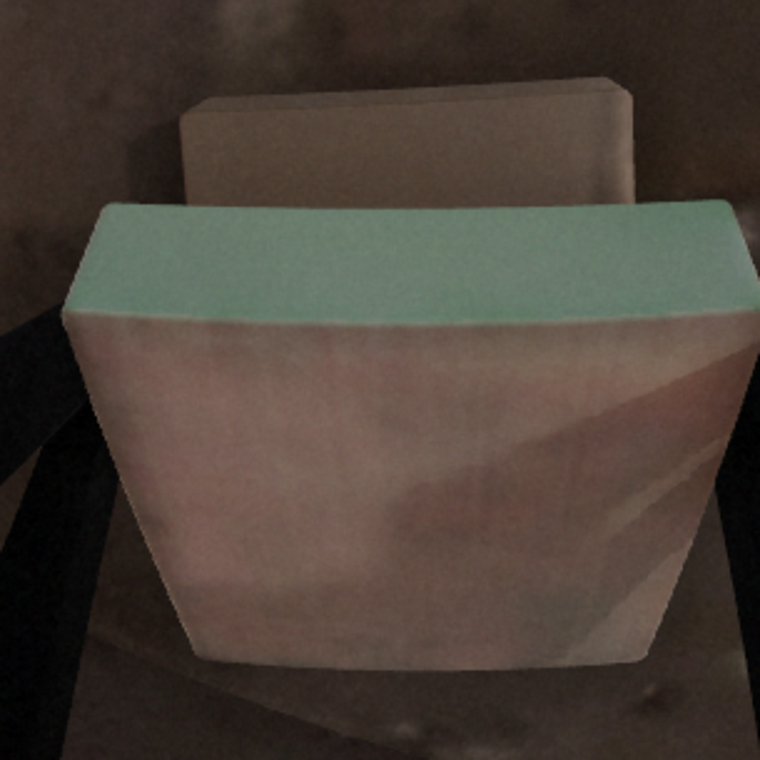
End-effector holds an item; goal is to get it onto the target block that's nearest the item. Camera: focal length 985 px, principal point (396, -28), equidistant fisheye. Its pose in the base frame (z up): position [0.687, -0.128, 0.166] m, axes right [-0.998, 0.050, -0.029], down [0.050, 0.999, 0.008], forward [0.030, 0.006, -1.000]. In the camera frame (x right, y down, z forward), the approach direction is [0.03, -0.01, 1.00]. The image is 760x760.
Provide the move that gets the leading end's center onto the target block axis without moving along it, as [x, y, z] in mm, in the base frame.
[0.4, -0.7, 0.0]
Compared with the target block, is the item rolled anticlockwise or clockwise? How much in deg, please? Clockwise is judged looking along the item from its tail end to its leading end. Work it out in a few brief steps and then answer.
Across its leading end, its midline runs from (164, 429) to (676, 428)
Matched to the target block, that would run from (166, 435) to (678, 422)
So it's rolled about 2° clockwise
Answer: Clockwise, 2 degrees
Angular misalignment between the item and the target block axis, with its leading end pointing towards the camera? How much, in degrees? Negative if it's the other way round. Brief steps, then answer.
Leading end at (419, 439)
10 mm back along its center line: (418, 499)
If it were straight, that would be at (418, 474)
The difference has a component of 28.9 px further from the camera
At about 6.56 px/mm, that's 28.9 / 6.56 = 4.4 mm
Its tail end leans asin(4.4 / 10) = 26° that way, so its leading end points nearer to the camera
Answer: 26
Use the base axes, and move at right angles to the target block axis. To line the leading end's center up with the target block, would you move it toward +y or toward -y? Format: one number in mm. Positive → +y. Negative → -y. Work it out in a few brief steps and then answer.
Move to the right ≈ -0.4 mm, along [-1.00, 0.06, 0.00]
Move further from the camera ≈ -0.7 mm, along [0.06, 1.00, 0.00]
y: -0.4 × 0.06 + -0.7 × 1.0 = -0.7 mm
Answer: -0.7
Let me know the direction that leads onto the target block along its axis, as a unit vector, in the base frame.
[0.00, 0.00, -1.00]
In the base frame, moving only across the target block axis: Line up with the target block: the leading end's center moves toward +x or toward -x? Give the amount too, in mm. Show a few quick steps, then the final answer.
Move to the right ≈ -0.4 mm, along [-1.00, 0.06, 0.00]
Move further from the camera ≈ -0.7 mm, along [0.06, 1.00, 0.00]
x: -0.4 × -1.0 + -0.7 × 0.06 = 0.4 mm
Answer: +x, 0.4 mm
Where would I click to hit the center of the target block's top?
(417, 360)
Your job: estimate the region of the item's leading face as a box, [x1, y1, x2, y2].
[99, 195, 734, 573]
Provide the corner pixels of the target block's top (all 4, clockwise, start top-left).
(174, 109), (635, 85), (632, 558), (228, 574)
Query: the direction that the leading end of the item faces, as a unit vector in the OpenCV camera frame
[0.03, -0.45, 0.89]
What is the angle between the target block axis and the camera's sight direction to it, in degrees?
23 degrees
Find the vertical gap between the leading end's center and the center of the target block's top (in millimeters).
26.2 mm
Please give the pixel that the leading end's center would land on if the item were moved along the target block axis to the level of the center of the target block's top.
(420, 364)
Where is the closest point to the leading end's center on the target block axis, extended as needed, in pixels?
(416, 434)
